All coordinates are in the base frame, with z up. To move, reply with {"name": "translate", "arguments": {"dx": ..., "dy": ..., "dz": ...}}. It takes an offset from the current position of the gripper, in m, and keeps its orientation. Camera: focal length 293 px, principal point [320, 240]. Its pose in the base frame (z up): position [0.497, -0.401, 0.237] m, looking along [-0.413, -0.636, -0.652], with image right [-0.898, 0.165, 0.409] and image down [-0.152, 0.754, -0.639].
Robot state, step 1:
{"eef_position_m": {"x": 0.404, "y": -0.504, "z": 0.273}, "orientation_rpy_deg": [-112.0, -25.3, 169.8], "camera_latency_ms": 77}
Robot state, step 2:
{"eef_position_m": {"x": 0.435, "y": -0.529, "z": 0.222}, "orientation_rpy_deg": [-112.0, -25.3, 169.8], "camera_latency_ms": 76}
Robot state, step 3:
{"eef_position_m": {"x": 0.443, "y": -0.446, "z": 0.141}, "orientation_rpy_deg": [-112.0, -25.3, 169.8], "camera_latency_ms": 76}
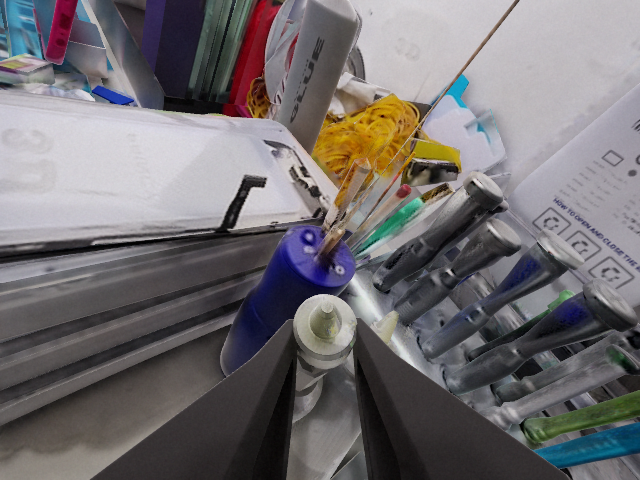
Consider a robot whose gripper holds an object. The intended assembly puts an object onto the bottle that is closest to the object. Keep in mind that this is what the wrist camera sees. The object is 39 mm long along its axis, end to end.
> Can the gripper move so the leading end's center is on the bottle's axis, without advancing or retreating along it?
{"name": "translate", "arguments": {"dx": -0.002, "dy": 0.001, "dz": 0.000}}
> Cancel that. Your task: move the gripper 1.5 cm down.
{"name": "translate", "arguments": {"dx": 0.000, "dy": 0.000, "dz": -0.015}}
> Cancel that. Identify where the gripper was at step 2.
{"x": 0.435, "y": -0.529, "z": 0.222}
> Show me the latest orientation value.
[-112.0, -25.3, 169.8]
